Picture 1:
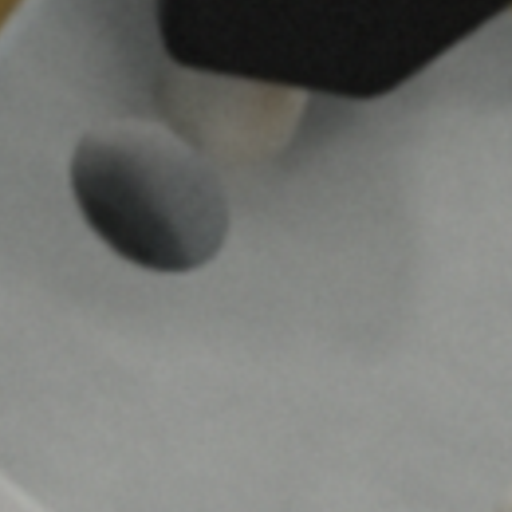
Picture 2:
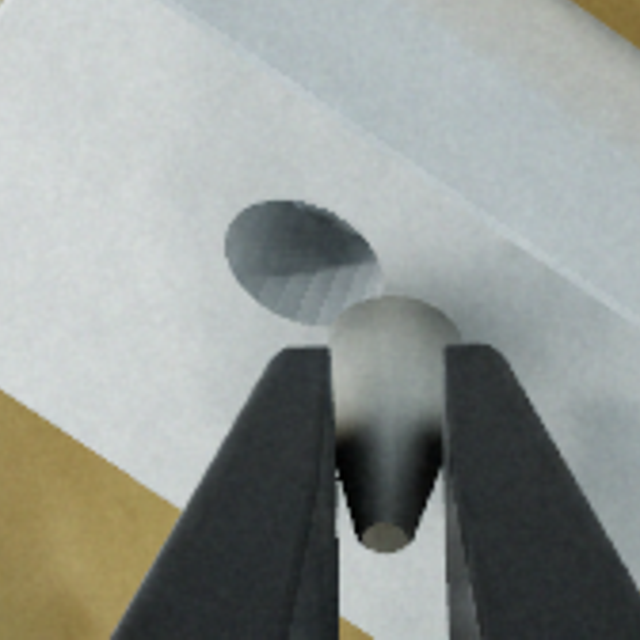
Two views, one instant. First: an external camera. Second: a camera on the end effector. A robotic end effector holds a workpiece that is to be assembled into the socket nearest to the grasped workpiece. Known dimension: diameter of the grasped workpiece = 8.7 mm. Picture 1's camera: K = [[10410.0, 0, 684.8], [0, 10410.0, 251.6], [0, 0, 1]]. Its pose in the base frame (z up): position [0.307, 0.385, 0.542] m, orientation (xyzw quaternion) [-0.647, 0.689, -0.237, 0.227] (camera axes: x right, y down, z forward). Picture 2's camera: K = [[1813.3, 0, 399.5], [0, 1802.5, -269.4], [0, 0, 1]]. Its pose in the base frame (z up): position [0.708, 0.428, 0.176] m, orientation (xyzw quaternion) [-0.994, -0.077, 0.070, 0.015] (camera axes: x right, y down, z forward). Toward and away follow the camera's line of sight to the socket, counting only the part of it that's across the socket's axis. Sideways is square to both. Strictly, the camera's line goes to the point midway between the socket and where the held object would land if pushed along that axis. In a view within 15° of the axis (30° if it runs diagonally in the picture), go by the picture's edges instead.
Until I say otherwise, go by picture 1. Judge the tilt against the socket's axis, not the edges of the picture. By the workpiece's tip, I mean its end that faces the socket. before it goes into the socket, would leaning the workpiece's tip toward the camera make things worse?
yes
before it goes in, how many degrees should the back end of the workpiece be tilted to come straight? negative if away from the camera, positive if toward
+9°
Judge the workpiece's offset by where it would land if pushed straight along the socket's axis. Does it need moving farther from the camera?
No.
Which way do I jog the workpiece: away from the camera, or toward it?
toward
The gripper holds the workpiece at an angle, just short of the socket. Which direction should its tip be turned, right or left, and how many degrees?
Left, 12 degrees
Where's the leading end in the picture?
(219, 111)
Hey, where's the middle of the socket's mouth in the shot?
(150, 194)
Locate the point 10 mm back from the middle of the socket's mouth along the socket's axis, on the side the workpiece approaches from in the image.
(231, 109)
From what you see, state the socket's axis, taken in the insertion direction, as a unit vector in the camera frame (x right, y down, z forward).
[-0.51, 0.49, 0.71]
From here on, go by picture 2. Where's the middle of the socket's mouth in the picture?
(303, 264)
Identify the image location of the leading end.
(393, 350)
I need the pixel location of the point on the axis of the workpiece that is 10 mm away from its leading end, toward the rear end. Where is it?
(387, 475)
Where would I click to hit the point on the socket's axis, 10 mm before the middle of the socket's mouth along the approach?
(247, 385)
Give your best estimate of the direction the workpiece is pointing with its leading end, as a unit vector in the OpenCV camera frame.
[0.03, -0.41, 0.91]
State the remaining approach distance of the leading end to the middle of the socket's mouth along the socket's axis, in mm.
1 mm
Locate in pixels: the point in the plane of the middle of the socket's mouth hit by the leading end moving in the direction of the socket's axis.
(399, 336)
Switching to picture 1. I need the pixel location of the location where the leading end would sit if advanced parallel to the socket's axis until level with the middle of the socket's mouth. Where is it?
(210, 121)
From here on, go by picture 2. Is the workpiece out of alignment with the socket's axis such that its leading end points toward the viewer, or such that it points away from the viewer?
Away
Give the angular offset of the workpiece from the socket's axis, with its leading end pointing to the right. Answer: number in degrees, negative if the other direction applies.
-12
